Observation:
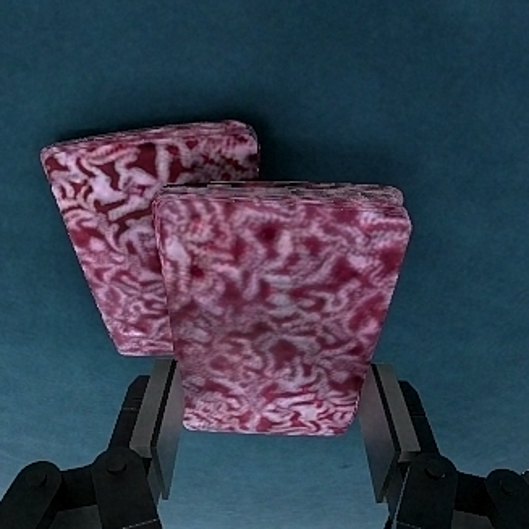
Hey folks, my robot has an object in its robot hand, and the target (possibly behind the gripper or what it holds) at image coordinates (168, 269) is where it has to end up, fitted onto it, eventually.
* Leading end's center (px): [275, 327]
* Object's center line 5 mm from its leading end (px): [276, 339]
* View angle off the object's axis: 43 degrees
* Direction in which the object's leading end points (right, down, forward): [0.01, -0.72, 0.69]
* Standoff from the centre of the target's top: 19.4 mm
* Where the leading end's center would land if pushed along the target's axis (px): [274, 280]
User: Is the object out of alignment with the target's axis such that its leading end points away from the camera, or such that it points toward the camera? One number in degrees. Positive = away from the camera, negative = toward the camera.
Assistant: 6
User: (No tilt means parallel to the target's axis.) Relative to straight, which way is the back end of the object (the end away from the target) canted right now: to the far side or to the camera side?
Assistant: Camera side
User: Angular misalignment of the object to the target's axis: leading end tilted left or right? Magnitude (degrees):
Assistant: Right, 2 degrees
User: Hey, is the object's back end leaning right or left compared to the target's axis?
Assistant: Left
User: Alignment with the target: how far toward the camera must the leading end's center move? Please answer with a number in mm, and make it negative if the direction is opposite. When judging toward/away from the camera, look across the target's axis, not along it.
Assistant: 0.9
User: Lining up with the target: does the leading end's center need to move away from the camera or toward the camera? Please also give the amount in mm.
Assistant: Toward, 0.9 mm
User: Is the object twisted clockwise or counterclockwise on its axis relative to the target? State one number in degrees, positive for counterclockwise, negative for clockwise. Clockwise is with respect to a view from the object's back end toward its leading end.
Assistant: -1
